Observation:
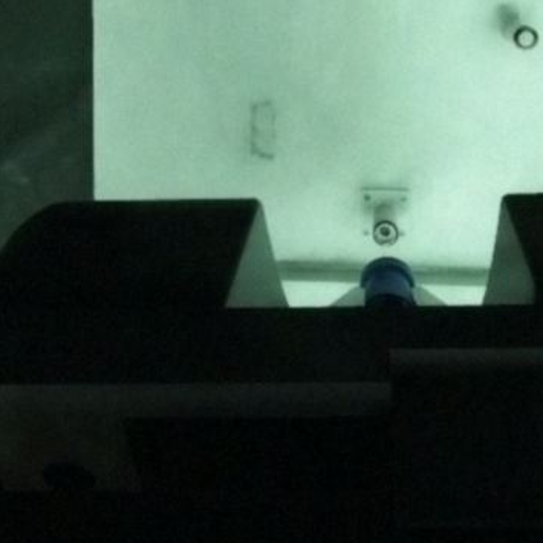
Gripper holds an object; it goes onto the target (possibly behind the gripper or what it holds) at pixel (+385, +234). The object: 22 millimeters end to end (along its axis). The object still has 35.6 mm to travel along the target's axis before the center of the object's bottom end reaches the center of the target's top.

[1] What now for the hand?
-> Tilt the object's back end 5° toward the camera, pivoting on its leading end. Shift the object 4.0 mm away from the camera. Then slide it straight on.
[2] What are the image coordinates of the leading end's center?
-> (387, 281)
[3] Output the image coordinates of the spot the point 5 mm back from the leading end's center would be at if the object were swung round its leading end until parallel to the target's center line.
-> (387, 291)
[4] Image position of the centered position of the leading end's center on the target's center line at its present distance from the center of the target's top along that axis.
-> (388, 296)
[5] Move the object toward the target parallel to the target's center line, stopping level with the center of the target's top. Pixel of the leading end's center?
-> (384, 222)
